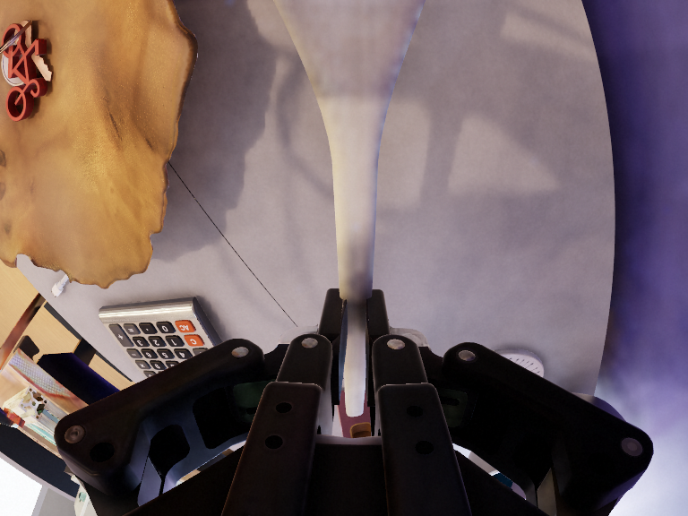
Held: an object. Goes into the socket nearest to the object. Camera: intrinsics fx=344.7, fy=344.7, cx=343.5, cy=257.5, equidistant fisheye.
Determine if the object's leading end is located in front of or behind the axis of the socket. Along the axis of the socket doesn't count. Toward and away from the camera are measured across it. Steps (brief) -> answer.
Leading end at (354,410), socket at (362,432)
Gap along the axis ≈ 41.8 mm
Pushed straight in, it lands at (355,435)
Its miss has a component of 3.5 px toward the viewer
Scale that way ≈ 1.15 px/mm
Offset = 3.5 / 1.15 = 3.0 mm
Final answer: in front
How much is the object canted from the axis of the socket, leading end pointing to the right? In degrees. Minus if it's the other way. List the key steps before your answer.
Leading end at (354,410)
50 mm back along its center line: (354,377)
If it were straight, that would be at (353,368)
The difference has a component of 0.9 px to the right
At about 1.85 px/mm, that's 0.9 / 1.85 = 0.5 mm
Its rear end leans asin(0.5 / 50) = 1° that way, so its leading end points to the left
Final answer: -1
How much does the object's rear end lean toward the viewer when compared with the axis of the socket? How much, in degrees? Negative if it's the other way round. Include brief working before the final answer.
If it were straight, the object would be seen about 28° from end-on
It's seen about 21° from end-on
Its rear end leans 28 - 21 = 7° toward the viewer, so its leading end points away from the viewer
Final answer: 7
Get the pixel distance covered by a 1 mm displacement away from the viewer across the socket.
1.1
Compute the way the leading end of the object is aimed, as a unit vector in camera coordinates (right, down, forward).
[0.03, 0.73, 0.69]
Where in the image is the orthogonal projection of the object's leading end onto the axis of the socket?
(363,406)
